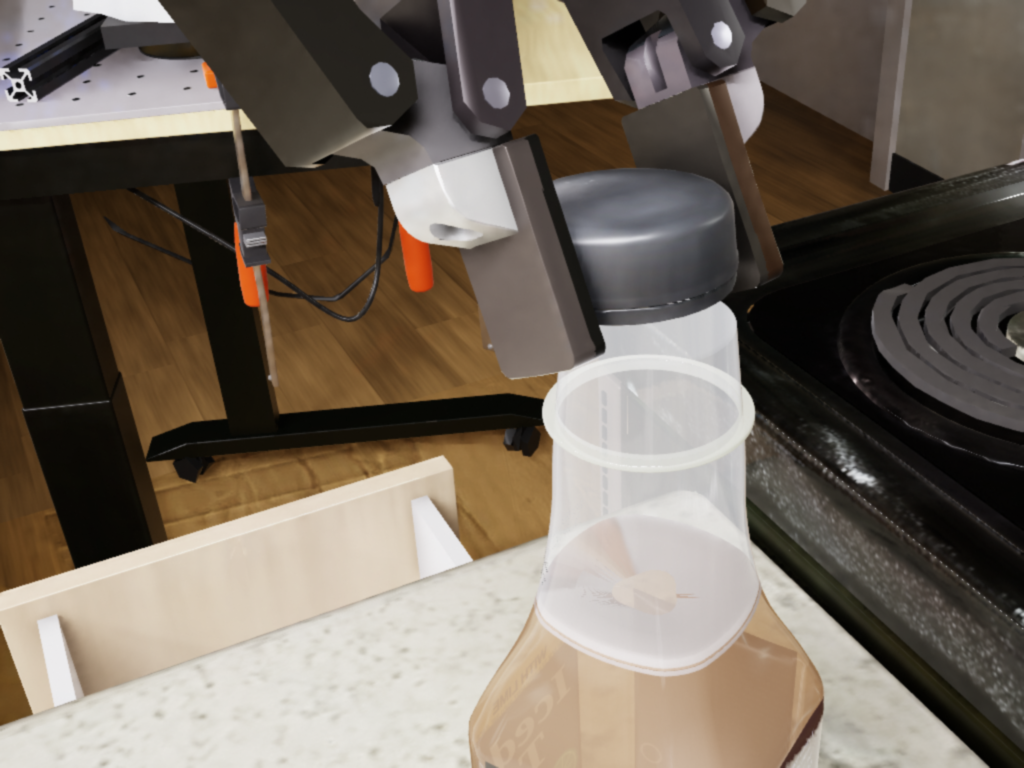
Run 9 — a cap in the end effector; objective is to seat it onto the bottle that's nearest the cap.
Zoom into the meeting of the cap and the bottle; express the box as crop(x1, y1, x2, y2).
crop(480, 110, 840, 470)
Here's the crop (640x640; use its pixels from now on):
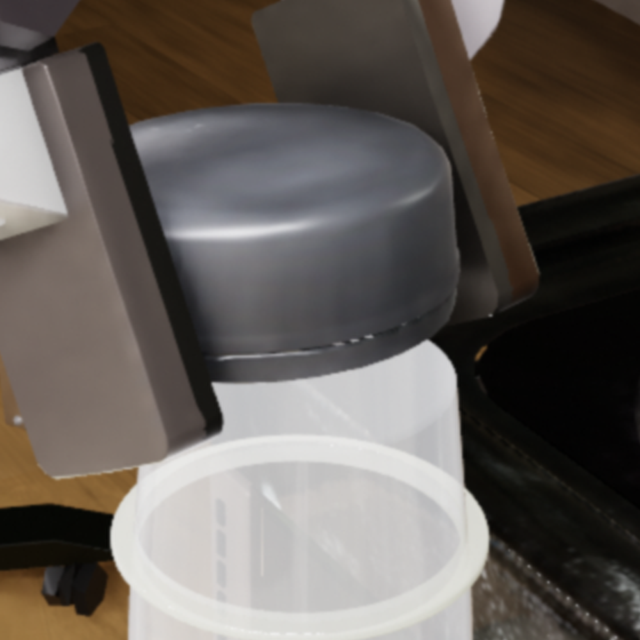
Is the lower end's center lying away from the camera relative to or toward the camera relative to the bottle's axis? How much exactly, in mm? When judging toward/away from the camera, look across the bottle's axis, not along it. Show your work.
Lower end at (256, 307), bottle at (300, 374)
Gap along the axis ≈ 3.9 mm
Pushed straight on, it lands at (257, 341)
Its miss has a component of 32.9 px away from the camera
Scale that way ≈ 4.72 px/mm
Offset = 32.9 / 4.72 = 7.0 mm
Answer: 7.0 mm away
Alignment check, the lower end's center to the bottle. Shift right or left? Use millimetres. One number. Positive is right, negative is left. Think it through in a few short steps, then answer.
Lower end at (256, 307), bottle at (300, 374)
Gap along the axis ≈ 3.9 mm
Pushed straight on, it lands at (257, 341)
Its miss has a component of 42.7 px left
Scale that way ≈ 9.99 px/mm
Offset = 42.7 / 9.99 = 4.3 mm
Answer: 4.3
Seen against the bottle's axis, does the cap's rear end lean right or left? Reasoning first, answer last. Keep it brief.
Lower end at (256, 307)
10 mm back along its center line: (253, 213)
If it were straight, that would be at (255, 217)
The difference has a component of 2.8 px left
At about 10.15 px/mm, that's 2.8 / 10.15 = 0.3 mm
Its rear end leans asin(0.3 / 10) = 2° that way, so its lower end points right
Answer: left
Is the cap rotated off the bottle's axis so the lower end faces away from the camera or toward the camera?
toward
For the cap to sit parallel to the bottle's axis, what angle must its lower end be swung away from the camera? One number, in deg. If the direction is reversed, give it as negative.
5
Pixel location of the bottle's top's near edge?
(301, 454)
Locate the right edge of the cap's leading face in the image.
(456, 299)
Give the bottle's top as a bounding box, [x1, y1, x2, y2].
[145, 303, 457, 453]
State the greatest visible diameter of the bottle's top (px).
311
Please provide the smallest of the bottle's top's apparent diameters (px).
149
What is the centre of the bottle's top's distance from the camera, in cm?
21.6 cm
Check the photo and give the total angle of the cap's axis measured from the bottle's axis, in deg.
6
